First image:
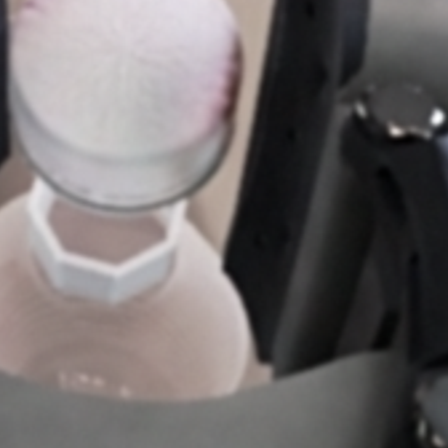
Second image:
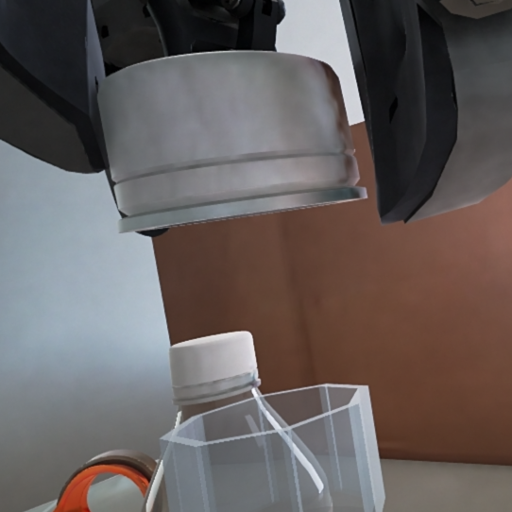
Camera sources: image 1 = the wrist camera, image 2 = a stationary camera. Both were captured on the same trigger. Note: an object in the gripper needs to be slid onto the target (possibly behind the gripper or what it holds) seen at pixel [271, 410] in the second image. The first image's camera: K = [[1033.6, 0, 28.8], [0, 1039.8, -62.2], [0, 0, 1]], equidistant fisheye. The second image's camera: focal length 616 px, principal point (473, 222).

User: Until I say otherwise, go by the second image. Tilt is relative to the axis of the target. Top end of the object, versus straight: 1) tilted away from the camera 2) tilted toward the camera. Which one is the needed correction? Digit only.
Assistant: 1

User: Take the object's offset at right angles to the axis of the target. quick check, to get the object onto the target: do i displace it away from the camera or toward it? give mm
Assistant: toward the camera, 3 mm

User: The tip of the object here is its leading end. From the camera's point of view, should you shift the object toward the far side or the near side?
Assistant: The near side

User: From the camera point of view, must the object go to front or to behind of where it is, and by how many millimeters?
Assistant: To front, 3 mm

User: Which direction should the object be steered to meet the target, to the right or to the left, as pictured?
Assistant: It should be steered to the left.

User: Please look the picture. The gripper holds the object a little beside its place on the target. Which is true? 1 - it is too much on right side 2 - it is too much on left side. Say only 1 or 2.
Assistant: 1

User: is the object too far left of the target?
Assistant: no
